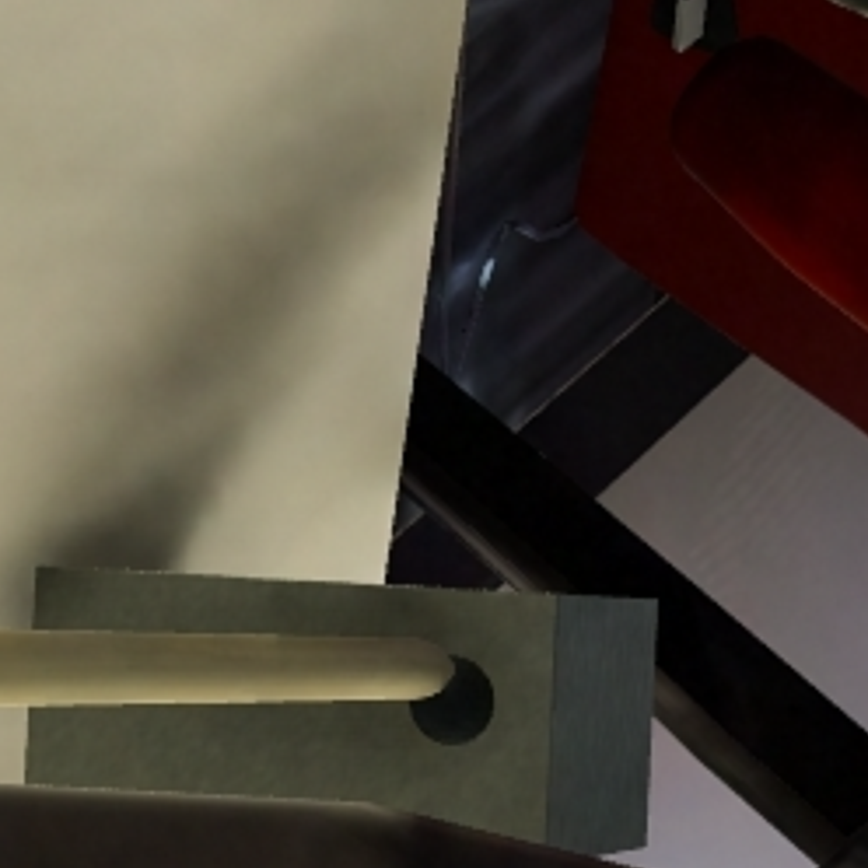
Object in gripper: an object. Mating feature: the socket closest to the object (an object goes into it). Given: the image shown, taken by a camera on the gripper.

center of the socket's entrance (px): (451, 700)
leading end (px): (445, 668)
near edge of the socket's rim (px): (494, 699)
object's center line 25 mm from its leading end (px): (312, 668)
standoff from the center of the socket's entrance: 0.7 mm
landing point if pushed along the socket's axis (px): (448, 668)

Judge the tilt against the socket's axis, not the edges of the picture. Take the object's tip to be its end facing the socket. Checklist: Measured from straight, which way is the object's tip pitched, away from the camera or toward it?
The tip is pitched 7.7° toward the camera.
